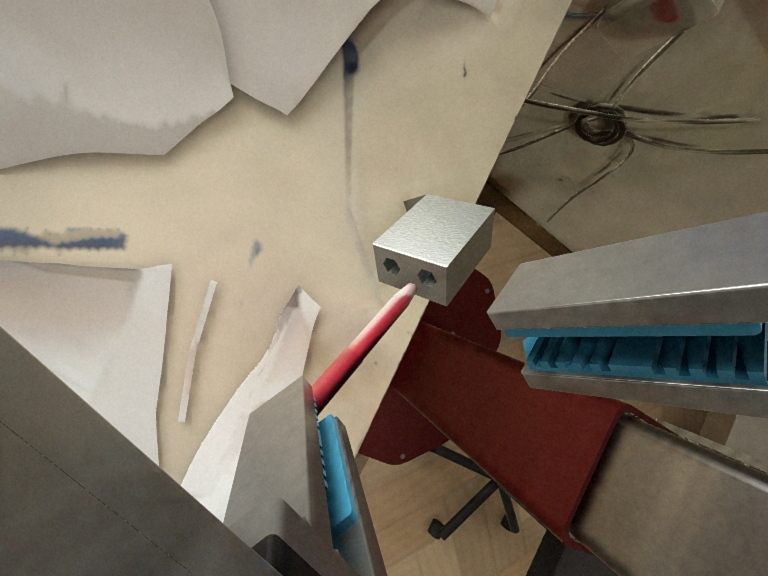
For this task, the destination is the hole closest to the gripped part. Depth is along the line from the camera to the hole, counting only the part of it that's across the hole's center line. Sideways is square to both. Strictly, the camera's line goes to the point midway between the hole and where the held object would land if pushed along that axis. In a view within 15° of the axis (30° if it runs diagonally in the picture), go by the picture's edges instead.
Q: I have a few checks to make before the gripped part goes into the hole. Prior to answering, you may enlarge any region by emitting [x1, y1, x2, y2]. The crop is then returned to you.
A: [370, 230, 470, 330]
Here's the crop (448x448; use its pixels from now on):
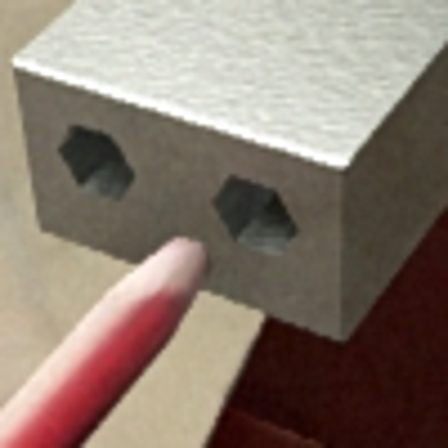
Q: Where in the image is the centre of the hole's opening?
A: (254,216)
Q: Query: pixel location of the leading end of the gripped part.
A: (204,243)
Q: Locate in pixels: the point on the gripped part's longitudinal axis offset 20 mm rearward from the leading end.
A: (106,356)
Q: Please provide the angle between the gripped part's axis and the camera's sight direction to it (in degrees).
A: 51°
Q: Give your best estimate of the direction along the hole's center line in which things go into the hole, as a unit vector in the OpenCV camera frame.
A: [0.56, -0.60, 0.57]
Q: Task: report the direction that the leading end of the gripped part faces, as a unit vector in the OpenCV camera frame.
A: [0.56, -0.59, 0.58]
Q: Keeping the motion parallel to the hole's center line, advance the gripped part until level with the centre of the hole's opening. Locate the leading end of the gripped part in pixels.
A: (213,232)
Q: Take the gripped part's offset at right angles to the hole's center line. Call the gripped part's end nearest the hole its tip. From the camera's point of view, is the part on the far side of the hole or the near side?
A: The far side
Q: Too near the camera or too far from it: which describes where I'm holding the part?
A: Too far from it.
